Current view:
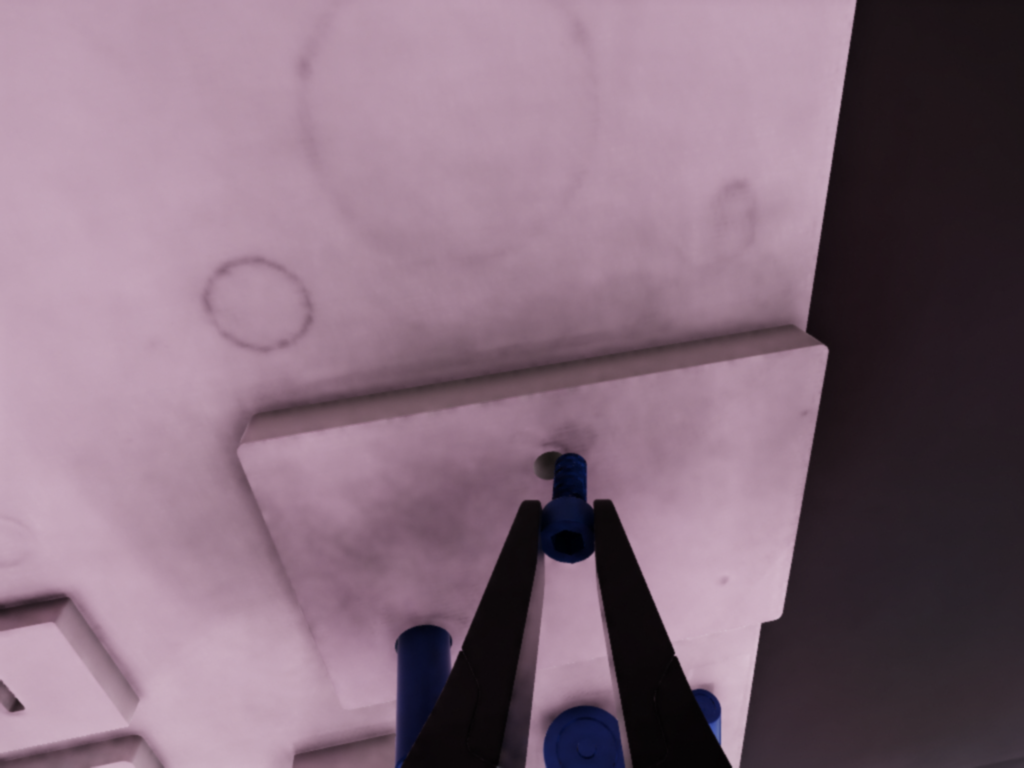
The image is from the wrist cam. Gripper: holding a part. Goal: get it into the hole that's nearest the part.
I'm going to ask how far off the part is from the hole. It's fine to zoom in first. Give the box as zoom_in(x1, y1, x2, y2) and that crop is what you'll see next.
zoom_in(480, 400, 630, 550)
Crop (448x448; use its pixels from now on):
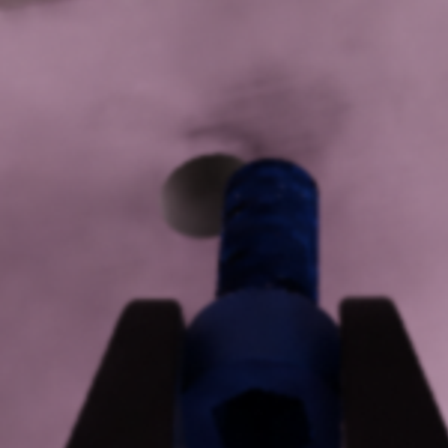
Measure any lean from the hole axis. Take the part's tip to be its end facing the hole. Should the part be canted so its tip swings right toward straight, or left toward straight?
Left
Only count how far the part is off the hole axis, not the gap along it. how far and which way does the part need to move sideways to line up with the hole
5.1 mm left
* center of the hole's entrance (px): (210, 197)
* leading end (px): (271, 193)
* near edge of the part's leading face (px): (257, 154)
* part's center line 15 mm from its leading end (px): (266, 307)
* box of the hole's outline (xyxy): [161, 155, 260, 238]
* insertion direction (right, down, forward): [-0.15, -0.47, 0.87]
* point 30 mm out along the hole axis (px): (296, 437)
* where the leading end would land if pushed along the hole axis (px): (261, 169)
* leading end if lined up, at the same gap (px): (219, 221)
